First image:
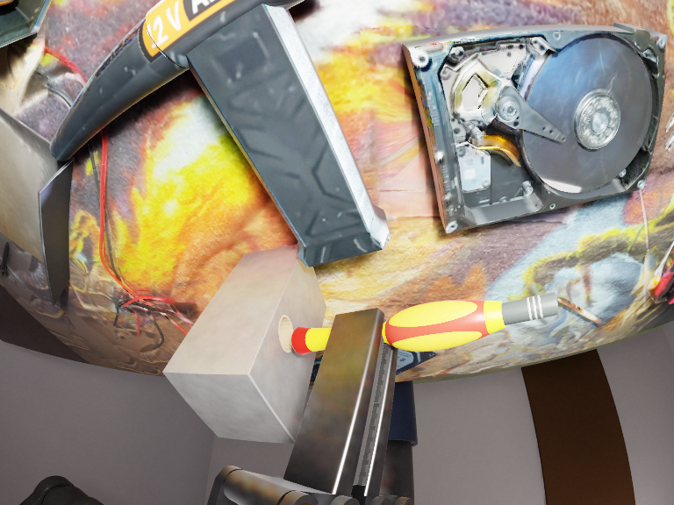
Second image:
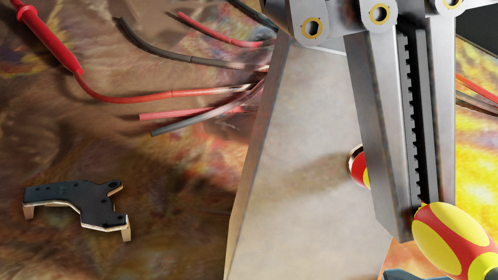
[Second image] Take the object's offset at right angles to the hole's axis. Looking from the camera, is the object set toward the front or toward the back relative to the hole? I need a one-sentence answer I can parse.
It is set toward the front.
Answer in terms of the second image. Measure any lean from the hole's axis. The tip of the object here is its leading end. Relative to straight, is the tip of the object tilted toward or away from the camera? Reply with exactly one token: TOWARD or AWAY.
AWAY
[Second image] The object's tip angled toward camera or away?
away
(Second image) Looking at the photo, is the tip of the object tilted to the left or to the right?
To the left.
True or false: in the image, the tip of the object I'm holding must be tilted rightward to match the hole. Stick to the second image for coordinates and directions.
True
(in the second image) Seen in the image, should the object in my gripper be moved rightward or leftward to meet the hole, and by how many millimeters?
Rightward, 2 mm
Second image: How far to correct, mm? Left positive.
-2 mm
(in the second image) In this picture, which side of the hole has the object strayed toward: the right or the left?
It has strayed toward the left.
